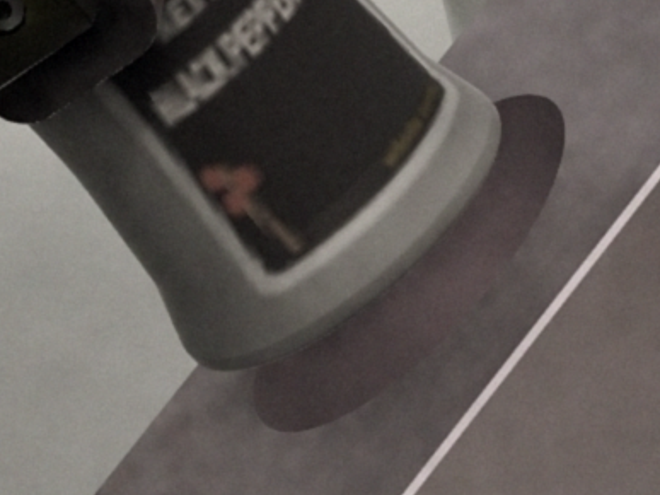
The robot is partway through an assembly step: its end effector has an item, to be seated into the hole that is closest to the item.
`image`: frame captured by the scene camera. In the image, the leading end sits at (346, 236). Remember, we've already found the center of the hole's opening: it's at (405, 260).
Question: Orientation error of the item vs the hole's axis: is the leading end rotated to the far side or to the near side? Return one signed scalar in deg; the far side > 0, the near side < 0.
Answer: 1

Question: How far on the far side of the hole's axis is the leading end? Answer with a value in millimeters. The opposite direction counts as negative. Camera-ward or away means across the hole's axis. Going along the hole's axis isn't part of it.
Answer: 4.5

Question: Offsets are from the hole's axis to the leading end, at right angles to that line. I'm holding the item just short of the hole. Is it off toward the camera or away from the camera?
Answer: It's off away from the camera.

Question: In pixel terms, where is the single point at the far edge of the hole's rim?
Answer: (350, 212)

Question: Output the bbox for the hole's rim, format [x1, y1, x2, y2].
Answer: [253, 95, 564, 432]

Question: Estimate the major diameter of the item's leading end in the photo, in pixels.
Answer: 392

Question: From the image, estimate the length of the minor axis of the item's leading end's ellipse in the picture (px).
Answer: 136

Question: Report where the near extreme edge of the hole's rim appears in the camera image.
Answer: (467, 315)

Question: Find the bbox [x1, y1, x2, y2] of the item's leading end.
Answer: [193, 101, 505, 376]

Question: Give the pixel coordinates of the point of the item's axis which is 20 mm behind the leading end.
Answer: (235, 106)

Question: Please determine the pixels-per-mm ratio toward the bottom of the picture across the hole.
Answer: 9.0

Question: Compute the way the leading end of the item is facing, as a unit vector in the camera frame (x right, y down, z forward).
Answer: [0.63, 0.71, 0.32]

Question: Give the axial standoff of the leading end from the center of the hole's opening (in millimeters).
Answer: 5.5

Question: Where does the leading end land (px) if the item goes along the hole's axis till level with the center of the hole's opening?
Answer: (380, 266)

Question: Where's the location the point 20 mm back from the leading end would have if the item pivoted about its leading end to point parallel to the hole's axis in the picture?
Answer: (218, 122)

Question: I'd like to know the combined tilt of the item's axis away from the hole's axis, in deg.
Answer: 7
